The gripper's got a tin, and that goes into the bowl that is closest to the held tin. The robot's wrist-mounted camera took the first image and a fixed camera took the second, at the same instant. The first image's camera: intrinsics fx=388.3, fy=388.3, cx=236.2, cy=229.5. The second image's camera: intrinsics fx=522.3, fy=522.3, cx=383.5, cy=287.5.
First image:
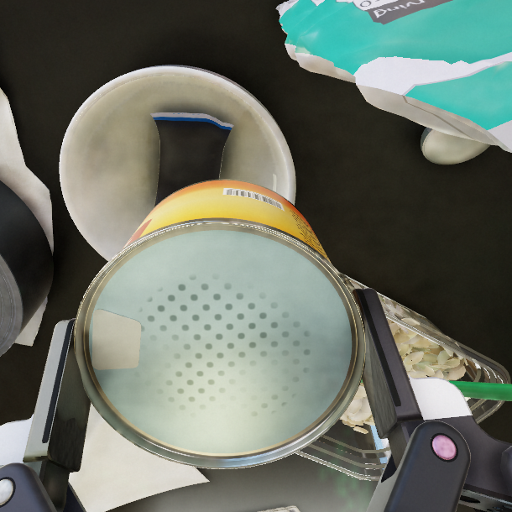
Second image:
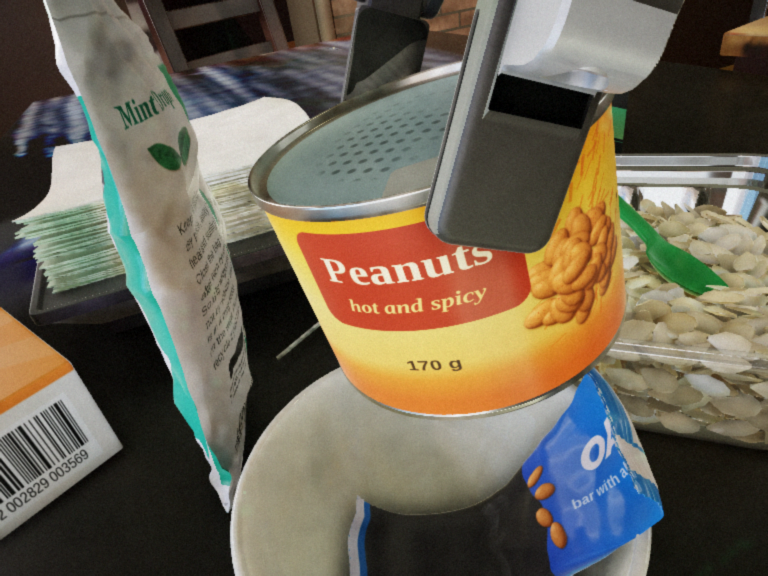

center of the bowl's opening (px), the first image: [177, 194]
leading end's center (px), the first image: [226, 273]
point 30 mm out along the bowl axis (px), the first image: [165, 222]
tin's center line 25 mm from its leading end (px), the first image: [224, 301]
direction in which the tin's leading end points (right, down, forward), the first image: [0.00, -0.32, 0.95]
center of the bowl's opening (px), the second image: [429, 471]
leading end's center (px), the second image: [471, 308]
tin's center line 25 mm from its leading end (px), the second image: [451, 237]
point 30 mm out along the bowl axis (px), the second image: [419, 397]
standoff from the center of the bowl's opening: 35.2 mm
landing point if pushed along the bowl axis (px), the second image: [475, 393]
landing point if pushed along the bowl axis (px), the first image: [229, 234]
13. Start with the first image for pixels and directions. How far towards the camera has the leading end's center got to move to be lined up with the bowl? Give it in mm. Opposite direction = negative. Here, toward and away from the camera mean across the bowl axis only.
15.3
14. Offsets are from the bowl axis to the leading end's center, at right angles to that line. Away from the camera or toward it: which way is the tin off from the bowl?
away
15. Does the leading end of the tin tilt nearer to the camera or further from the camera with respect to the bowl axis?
further
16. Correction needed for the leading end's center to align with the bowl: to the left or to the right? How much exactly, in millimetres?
30.1 mm left
